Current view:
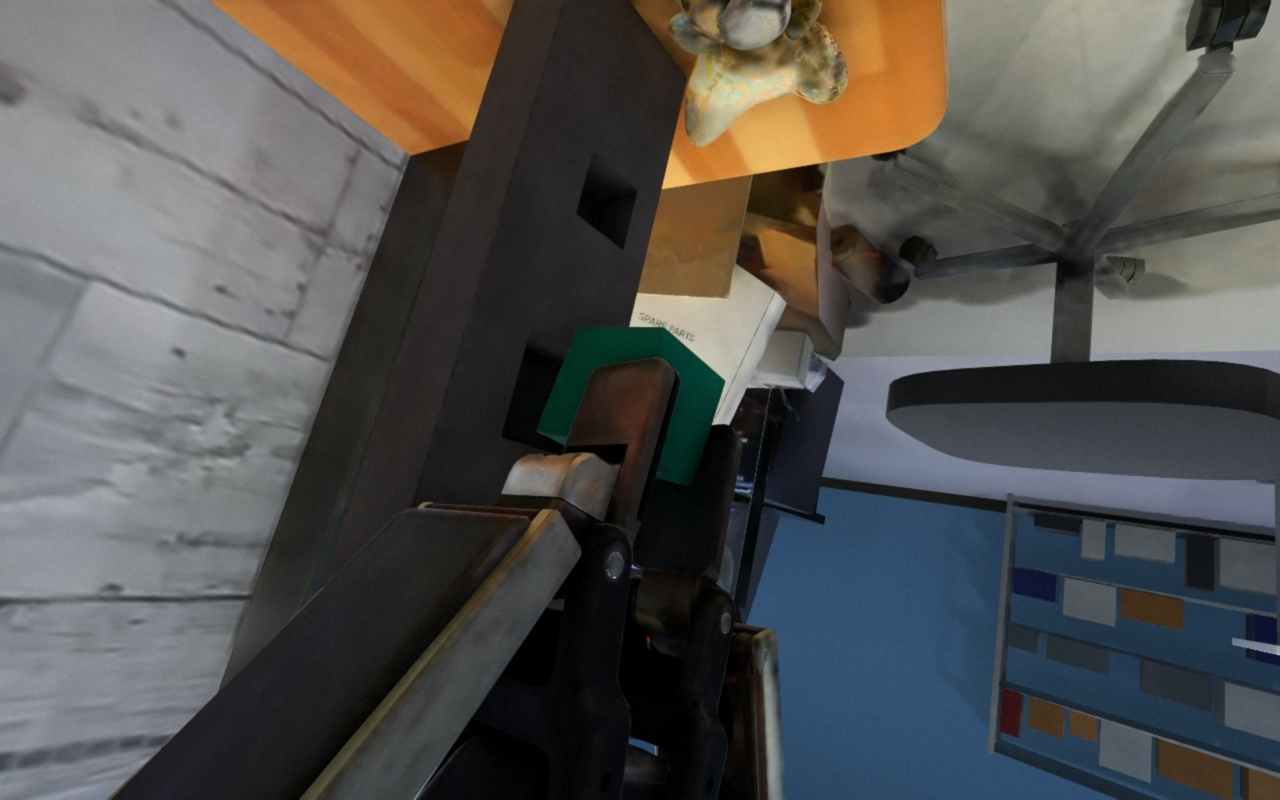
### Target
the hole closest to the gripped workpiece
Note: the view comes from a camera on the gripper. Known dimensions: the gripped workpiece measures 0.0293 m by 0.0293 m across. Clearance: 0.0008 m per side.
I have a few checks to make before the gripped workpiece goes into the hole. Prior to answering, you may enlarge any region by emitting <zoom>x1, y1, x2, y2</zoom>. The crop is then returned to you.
<zoom>480, 220, 760, 500</zoom>
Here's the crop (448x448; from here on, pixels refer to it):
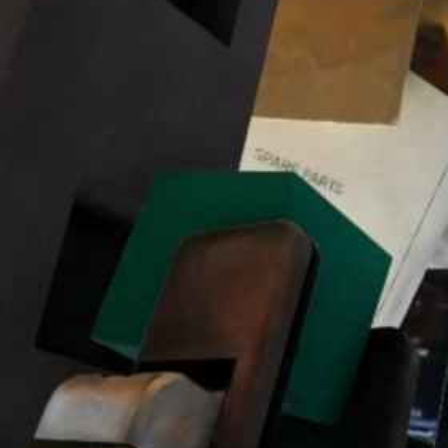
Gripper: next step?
Swing the gripped workpiece's tail end 4 degrees toward the top of the picture, pivoting on its leading end. Turn it 6 degrees anticlockwise, as seen from its tail end. Then guide it straight in.
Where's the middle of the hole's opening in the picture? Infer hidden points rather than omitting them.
[125, 285]
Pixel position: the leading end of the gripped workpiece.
[182, 287]
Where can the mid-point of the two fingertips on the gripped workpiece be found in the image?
[314, 287]
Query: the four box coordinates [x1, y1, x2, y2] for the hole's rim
[33, 172, 201, 387]
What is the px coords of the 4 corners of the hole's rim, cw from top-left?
[81, 172], [201, 234], [164, 387], [33, 347]
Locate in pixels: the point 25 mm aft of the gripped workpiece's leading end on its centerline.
[296, 303]
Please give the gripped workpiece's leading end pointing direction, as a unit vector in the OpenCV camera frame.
[-0.74, -0.10, 0.66]
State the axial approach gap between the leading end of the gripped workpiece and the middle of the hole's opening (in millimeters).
14.8 mm
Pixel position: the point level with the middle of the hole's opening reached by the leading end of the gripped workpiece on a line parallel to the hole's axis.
[124, 284]
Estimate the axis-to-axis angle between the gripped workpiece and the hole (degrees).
4 degrees
